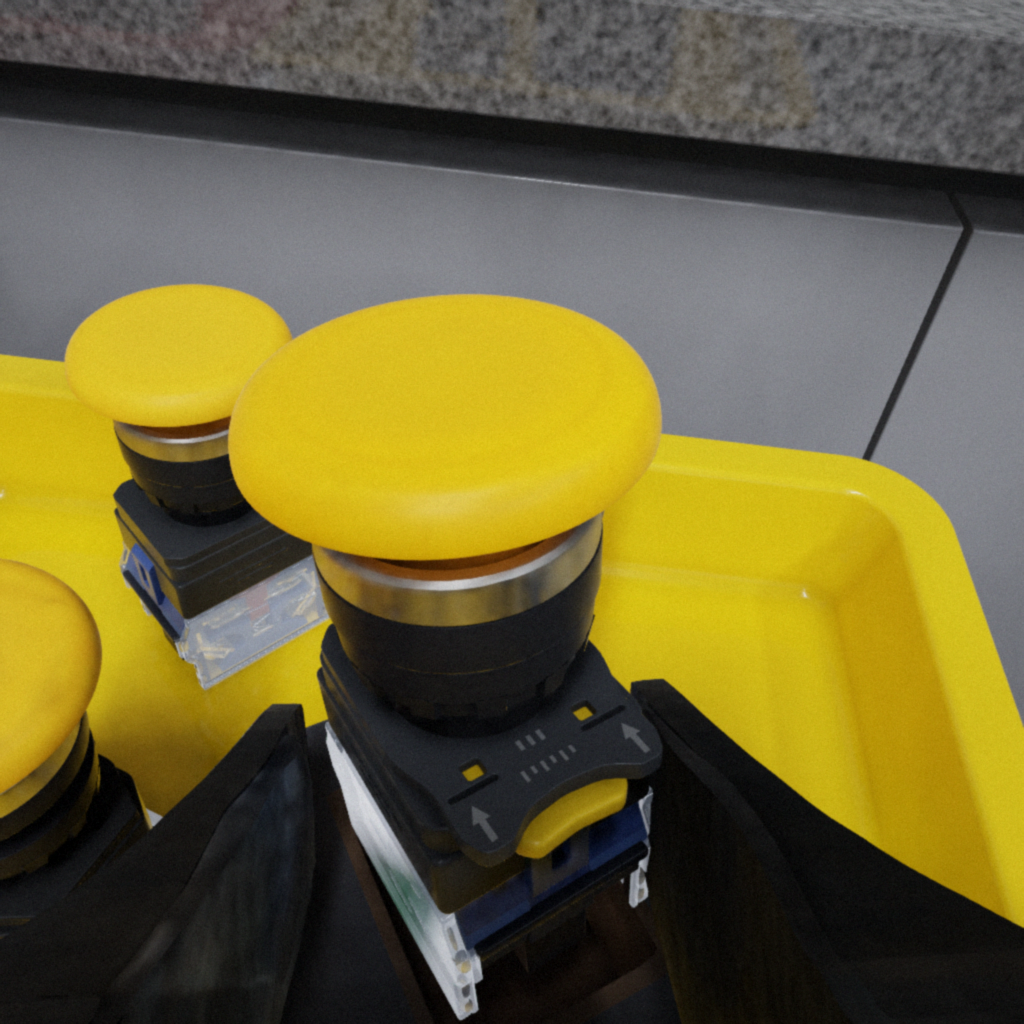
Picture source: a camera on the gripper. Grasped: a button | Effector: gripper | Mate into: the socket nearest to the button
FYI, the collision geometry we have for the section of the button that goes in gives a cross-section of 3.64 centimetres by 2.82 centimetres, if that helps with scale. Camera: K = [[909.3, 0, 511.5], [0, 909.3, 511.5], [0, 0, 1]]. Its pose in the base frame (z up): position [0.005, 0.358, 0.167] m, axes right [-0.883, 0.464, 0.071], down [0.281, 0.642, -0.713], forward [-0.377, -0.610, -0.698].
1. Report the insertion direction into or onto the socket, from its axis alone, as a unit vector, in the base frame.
[0.00, 0.00, -1.00]
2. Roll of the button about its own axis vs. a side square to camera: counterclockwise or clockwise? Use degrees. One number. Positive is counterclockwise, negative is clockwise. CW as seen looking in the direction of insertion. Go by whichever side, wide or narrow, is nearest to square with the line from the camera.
25.2
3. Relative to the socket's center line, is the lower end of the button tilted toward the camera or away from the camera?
Toward
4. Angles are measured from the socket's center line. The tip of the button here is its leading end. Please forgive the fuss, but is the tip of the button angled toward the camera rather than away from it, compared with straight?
Yes
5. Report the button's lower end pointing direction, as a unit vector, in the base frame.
[-0.05, 0.16, -0.99]
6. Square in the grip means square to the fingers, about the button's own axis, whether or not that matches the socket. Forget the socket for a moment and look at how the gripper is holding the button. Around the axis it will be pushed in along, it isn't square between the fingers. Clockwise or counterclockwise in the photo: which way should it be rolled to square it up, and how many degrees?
clockwise, 28.1 degrees
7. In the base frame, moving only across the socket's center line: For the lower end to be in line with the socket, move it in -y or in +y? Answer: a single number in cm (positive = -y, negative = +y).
0.0
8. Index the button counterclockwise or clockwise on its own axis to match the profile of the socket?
Clockwise
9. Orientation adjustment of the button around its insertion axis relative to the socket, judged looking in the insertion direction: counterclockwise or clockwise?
clockwise
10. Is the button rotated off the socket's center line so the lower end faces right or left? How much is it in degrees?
Right, 7.5°
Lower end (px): (493, 860)
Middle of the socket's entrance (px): (494, 874)
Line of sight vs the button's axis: 31.5°
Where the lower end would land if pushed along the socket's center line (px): (491, 875)
